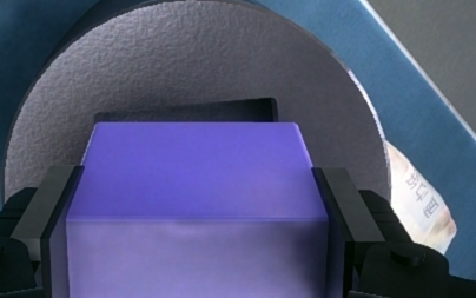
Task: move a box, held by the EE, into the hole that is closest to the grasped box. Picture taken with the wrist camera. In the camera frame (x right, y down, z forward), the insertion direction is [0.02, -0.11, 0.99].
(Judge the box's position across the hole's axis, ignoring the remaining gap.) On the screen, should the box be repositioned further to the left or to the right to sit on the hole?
It should be repositioned further to the left.
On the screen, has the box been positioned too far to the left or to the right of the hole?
It has been positioned too far to the right.
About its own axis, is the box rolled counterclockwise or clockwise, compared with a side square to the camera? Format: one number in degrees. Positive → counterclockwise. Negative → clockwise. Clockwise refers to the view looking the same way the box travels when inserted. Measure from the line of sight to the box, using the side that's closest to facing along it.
0
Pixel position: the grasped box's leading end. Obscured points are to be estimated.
[199, 211]
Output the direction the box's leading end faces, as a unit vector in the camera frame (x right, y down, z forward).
[0.01, -0.28, 0.96]
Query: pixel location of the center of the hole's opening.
[195, 192]
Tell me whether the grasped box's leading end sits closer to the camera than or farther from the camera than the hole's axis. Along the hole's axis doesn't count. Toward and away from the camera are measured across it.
Closer
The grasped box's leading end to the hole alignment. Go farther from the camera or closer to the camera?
Farther
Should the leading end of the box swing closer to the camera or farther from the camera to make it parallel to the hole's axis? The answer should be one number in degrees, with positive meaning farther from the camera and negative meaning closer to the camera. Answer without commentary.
10
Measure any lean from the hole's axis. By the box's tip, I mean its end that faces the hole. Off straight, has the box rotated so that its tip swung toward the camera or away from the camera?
Toward the camera
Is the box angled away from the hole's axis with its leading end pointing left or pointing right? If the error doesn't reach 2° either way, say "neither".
neither
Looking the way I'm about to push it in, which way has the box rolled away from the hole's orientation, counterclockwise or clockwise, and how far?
Clockwise, 5°.
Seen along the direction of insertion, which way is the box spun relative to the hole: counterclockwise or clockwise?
It's spun clockwise.
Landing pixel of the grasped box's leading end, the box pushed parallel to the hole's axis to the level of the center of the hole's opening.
[198, 187]
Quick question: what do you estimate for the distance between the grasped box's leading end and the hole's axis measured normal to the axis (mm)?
1.8
